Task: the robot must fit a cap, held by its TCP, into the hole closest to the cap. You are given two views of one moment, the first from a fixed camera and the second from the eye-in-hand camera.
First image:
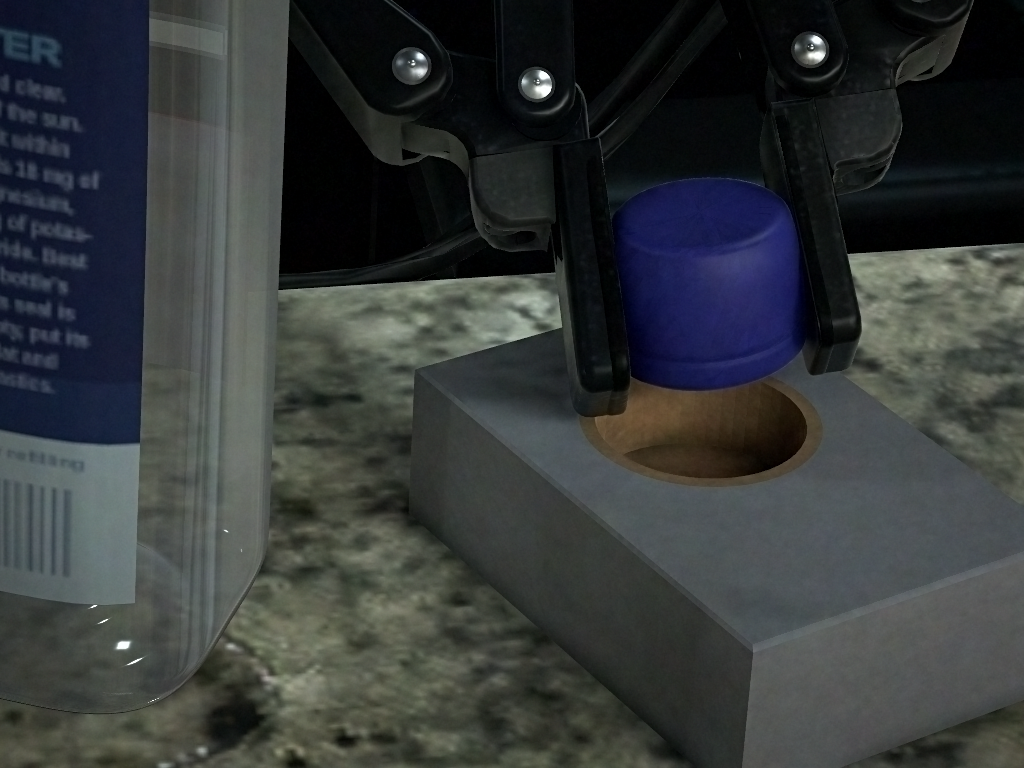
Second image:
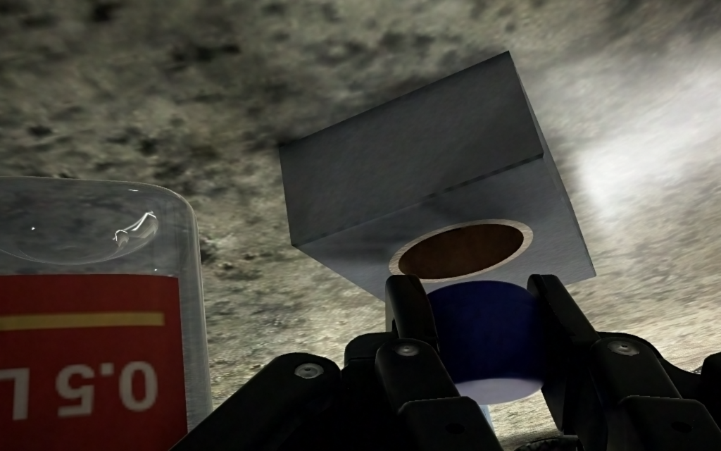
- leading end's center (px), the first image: (708, 348)
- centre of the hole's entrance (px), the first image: (701, 422)
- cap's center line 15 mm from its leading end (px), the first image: (700, 261)
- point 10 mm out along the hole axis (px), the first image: (706, 366)
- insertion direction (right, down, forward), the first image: [-0.05, 0.86, 0.51]
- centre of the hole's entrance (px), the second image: (460, 253)
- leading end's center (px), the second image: (472, 302)
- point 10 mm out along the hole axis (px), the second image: (469, 289)
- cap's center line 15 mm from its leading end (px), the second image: (479, 360)
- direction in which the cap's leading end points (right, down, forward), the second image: [-0.02, -0.88, 0.47]
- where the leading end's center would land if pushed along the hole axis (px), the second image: (460, 254)
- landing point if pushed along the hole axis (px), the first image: (701, 422)

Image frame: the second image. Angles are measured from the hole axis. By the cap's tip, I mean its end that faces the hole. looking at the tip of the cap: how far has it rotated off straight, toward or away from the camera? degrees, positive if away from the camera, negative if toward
+4°

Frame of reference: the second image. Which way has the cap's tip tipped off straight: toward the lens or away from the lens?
Away from the lens, by 4°.

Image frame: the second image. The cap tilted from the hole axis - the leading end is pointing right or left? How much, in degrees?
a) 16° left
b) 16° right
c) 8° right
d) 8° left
c

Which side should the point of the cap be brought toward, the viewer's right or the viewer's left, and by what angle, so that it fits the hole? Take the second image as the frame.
The viewer's left, 8°
